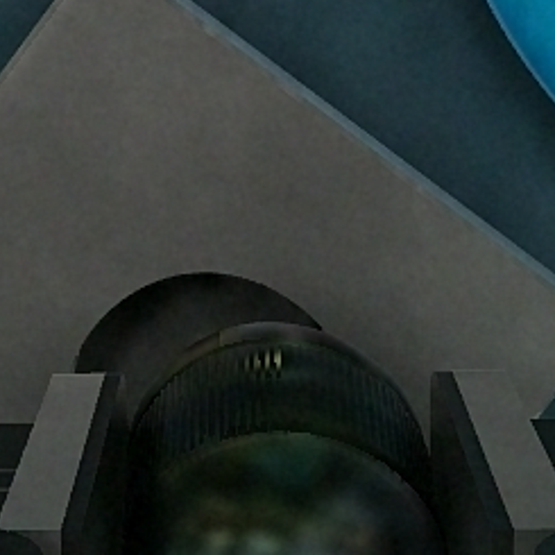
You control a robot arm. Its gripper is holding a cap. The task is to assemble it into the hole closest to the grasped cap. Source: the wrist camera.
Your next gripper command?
Swing the cap's rear end 11.9° towards the camera, pivoting on its leading end. Shift the cap 0.68 cm left. Then guide it straight in.
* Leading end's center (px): (276, 457)
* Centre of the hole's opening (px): (211, 427)
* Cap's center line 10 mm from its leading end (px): (278, 512)
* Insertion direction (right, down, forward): [0.07, -0.10, 0.99]
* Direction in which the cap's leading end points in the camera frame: [0.05, -0.30, 0.95]
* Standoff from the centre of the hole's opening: 1.00 cm
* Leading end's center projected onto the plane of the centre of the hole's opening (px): (276, 428)
